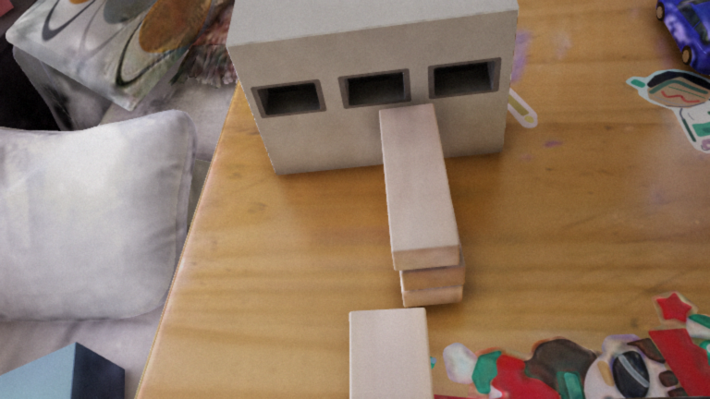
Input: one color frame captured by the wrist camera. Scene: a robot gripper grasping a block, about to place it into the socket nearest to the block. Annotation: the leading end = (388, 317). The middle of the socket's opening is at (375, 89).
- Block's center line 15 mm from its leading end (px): (390, 362)
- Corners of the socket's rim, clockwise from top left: (343, 78), (403, 71), (405, 99), (349, 105)
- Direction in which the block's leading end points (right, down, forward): [-0.01, -0.82, 0.58]
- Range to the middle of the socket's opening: 24.4 cm

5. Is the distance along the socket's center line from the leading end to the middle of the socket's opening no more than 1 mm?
No
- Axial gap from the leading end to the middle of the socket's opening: 0.1068 m
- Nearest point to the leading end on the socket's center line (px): (388, 308)
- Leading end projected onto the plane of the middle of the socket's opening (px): (375, 100)
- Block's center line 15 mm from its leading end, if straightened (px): (390, 361)

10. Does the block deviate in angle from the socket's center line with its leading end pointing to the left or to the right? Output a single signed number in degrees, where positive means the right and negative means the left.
0

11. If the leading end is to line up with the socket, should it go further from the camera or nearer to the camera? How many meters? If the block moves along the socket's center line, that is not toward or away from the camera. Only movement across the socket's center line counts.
Nearer, 0.0064 m

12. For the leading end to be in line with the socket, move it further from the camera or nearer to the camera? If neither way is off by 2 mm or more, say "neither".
Nearer

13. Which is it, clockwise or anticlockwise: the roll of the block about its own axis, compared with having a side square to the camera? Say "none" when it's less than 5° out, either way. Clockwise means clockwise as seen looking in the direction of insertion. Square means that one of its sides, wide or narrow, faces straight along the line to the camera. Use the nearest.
none

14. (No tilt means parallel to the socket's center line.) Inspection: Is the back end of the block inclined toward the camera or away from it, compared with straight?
The back end is inclined 3° away from the camera.
